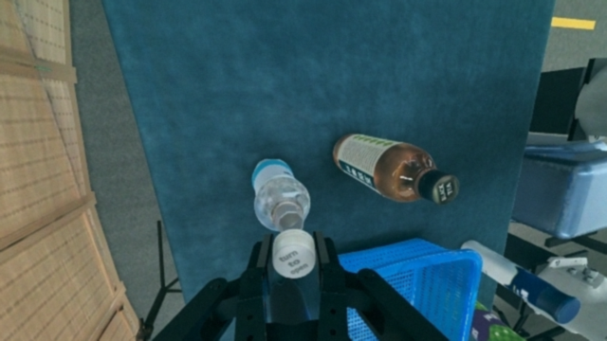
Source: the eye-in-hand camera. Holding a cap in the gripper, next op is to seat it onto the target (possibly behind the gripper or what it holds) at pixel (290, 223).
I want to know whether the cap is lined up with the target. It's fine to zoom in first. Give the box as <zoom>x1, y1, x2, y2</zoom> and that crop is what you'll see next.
<zoom>240, 180, 340, 280</zoom>
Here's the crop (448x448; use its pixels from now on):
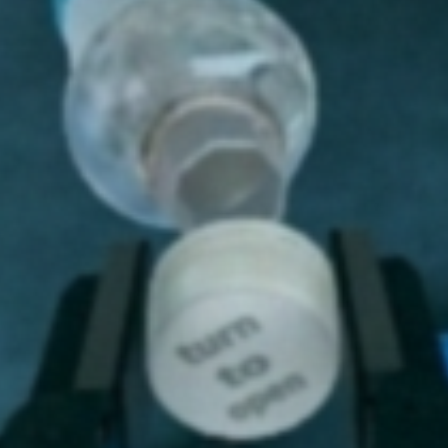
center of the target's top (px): (229, 194)
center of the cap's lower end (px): (243, 295)
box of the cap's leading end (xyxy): [148, 216, 336, 368]
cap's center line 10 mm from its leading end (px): (243, 337)
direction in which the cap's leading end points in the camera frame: [-0.04, -0.35, 0.93]
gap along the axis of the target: 34.1 mm
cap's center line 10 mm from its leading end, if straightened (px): (256, 331)
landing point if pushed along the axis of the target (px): (208, 197)
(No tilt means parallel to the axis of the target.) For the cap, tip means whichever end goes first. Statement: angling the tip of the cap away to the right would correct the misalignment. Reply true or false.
false
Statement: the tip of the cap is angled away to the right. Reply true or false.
true
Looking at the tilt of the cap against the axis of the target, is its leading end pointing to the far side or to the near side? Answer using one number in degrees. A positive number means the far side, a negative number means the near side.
-2
